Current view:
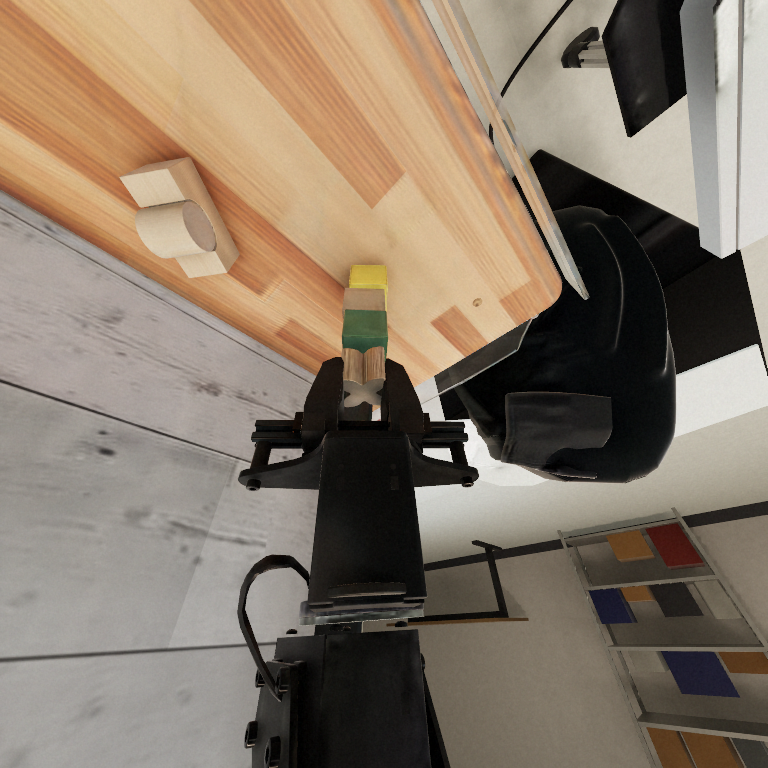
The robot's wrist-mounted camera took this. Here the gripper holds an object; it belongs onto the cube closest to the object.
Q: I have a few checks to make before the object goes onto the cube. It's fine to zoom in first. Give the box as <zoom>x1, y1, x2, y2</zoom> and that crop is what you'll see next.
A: <zoom>280, 300, 410, 430</zoom>
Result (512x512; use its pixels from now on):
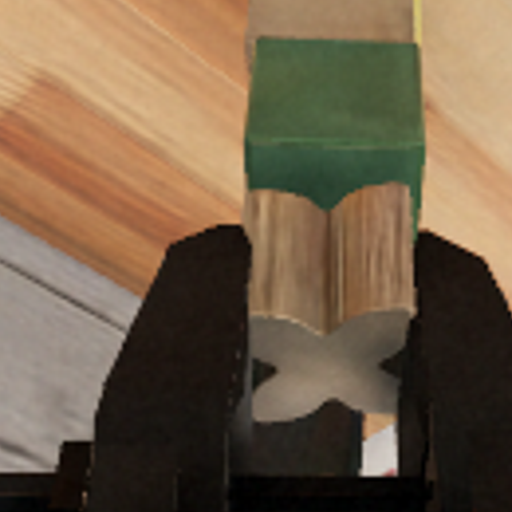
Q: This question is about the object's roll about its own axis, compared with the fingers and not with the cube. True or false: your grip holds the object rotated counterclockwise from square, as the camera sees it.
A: True
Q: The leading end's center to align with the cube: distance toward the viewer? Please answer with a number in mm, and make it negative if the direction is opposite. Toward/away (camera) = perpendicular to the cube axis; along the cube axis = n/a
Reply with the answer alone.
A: -6
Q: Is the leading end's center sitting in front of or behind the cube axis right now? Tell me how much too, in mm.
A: In front, 6 mm
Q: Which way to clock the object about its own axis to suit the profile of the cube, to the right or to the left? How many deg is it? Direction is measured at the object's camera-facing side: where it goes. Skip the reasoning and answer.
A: Right, 6°
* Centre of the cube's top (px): (334, 212)
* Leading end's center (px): (331, 243)
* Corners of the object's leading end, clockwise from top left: (238, 189), (408, 180), (415, 293), (262, 300)
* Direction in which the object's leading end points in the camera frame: [-0.03, -0.76, 0.65]
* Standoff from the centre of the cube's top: 13 mm
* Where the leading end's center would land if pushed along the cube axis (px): (333, 186)
